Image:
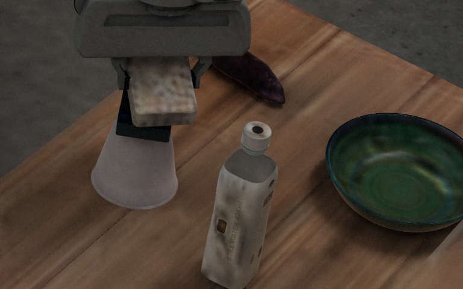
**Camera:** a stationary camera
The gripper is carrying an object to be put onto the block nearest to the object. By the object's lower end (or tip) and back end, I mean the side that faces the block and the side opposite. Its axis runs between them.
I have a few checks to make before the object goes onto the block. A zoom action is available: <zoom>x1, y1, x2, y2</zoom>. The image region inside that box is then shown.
<zoom>100, 10, 240, 150</zoom>
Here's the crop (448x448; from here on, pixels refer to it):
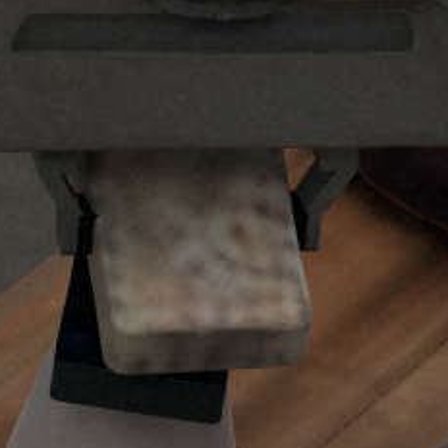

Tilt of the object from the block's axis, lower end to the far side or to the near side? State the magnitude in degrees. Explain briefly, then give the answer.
Lower end at [184, 244]
20 mm back along its center line: [191, 210]
If it were straight, that would be at [190, 200]
The difference has a component of 8.0 px to the near side
At about 1.67 px/mm, that's 8.0 / 1.67 = 4.8 mm
Its back end leans asin(4.8 / 20) = 14° that way, so its lower end points to the far side
Answer: 14° to the far side

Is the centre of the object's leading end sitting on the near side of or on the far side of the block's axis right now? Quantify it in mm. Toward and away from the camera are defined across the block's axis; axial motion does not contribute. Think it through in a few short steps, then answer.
Lower end at [184, 244], block at [155, 249]
Gap along the axis ≈ 15.9 mm
Pushed straight on, it lands at [178, 278]
Its miss has a component of 25.0 px to the near side
Scale that way ≈ 1.67 px/mm
Offset = 25.0 / 1.67 = 15.0 mm
Answer: 15.0 mm to the near side

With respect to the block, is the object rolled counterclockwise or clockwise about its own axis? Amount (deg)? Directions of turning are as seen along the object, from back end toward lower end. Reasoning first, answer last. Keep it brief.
Across its lower end, its midline runs from [82, 247] to [284, 240]
Matched to the block, that would run from [82, 227] to [285, 261]
So it's rolled about 14° counterclockwise
Answer: 14° counterclockwise

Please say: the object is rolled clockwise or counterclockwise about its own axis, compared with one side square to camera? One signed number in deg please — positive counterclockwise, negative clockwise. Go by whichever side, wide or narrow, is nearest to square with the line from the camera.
19

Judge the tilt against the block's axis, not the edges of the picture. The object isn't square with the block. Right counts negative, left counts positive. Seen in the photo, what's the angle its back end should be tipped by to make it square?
3°
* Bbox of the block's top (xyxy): [55, 135, 250, 368]
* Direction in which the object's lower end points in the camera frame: [-0.17, 0.59, 0.79]
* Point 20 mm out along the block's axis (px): [161, 206]
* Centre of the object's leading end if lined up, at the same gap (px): [160, 215]
